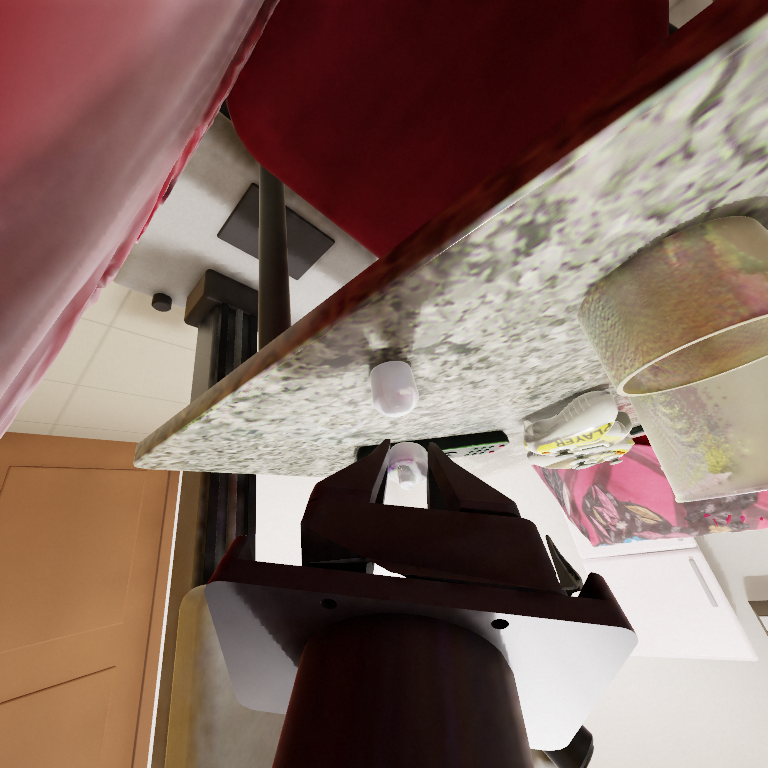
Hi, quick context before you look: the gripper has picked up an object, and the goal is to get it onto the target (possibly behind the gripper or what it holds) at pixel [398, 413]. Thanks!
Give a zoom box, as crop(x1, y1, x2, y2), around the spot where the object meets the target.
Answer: crop(340, 400, 480, 540)
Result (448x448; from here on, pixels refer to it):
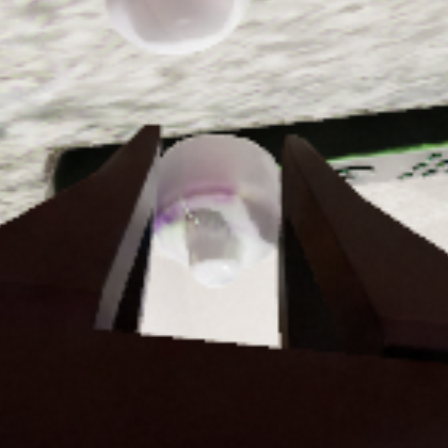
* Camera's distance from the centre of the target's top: 20.1 cm
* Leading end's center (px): (218, 175)
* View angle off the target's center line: 70 deg
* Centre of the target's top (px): (187, 41)
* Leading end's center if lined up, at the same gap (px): (216, 182)
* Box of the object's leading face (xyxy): [155, 131, 282, 216]
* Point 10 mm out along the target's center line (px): (197, 89)
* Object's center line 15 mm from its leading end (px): (216, 244)
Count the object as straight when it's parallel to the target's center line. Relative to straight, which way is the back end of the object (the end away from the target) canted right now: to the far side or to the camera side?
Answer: Camera side
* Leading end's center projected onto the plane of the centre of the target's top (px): (188, 32)
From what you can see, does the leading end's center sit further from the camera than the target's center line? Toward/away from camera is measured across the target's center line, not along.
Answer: No
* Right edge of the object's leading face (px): (282, 171)
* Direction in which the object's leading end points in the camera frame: [0.08, -0.60, 0.80]
